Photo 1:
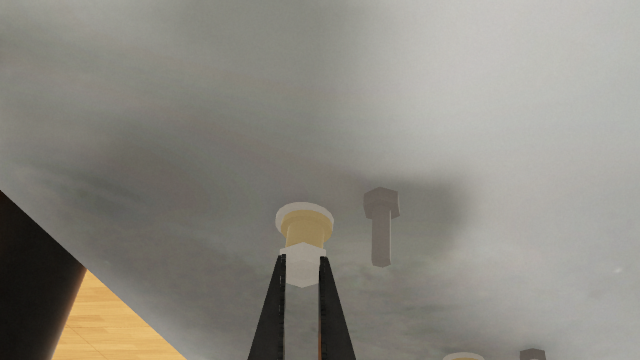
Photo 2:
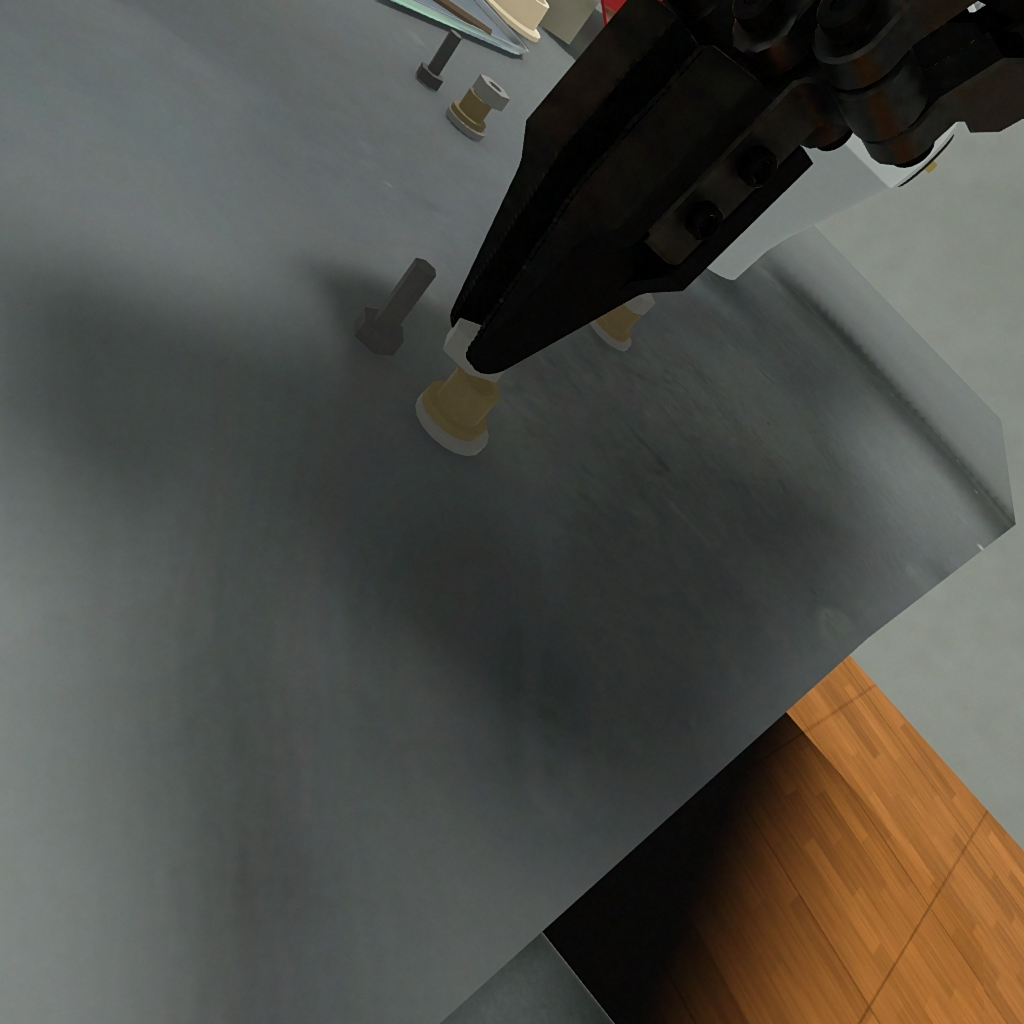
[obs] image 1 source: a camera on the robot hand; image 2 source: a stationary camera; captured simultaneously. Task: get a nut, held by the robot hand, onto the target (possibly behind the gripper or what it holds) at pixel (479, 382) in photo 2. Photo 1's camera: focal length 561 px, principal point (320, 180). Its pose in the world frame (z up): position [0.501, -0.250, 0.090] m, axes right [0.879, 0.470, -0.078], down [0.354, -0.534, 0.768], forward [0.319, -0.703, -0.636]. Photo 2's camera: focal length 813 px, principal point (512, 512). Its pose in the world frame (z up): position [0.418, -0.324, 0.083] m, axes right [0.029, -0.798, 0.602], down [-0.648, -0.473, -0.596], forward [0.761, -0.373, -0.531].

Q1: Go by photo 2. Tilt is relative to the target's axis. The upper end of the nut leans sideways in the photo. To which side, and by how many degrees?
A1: Left, 4.5°
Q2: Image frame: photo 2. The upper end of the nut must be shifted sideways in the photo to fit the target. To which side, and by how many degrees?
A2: Right, 4.5°
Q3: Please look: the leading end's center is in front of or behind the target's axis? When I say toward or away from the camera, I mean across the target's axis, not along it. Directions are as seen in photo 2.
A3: in front
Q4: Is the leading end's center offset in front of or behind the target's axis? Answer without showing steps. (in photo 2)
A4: in front
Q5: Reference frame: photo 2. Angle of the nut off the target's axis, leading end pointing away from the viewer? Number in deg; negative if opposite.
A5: -3.0
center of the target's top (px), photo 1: (303, 253)
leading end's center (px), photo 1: (302, 256)
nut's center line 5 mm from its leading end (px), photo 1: (302, 274)
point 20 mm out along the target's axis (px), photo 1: (295, 324)
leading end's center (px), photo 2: (471, 358)
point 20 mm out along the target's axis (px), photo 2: (545, 305)
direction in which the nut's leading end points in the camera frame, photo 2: [-0.55, 0.67, 0.50]
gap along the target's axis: 4.4 mm
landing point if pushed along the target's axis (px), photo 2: (457, 375)
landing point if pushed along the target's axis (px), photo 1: (304, 242)
